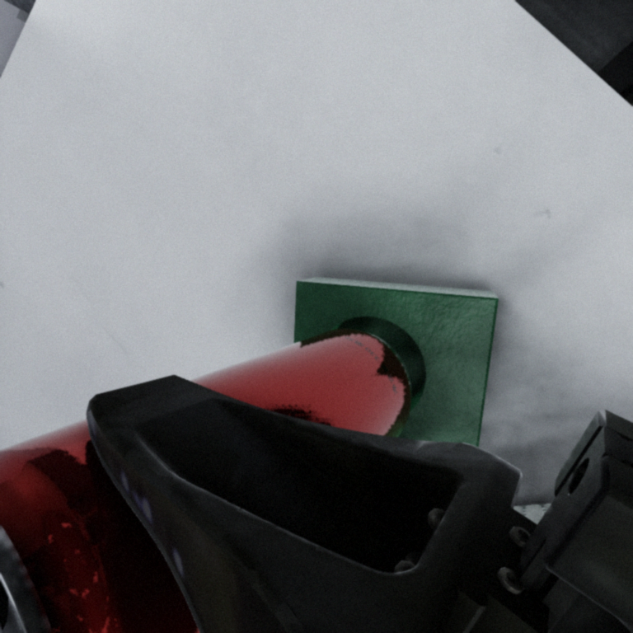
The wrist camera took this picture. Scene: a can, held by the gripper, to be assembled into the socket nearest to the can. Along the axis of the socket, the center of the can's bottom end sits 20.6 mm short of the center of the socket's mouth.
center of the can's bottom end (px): (358, 384)
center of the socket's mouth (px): (367, 371)
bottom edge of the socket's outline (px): (366, 424)
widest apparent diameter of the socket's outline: 114 px
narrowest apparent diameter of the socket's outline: 104 px
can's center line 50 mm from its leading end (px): (300, 423)
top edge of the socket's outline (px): (369, 316)
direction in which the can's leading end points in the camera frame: [0.53, -0.15, 0.84]
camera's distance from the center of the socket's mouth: 21.3 cm
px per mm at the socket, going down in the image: 1.8
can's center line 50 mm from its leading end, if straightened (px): (326, 427)
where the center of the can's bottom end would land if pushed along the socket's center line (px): (367, 371)

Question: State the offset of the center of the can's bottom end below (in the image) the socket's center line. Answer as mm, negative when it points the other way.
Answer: 0

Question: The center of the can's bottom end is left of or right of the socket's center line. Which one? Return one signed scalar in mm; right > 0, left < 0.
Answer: 0

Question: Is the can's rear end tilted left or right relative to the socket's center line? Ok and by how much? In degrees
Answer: left, 12°

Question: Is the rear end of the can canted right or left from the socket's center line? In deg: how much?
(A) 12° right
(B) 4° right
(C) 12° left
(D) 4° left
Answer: C
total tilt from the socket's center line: 12°
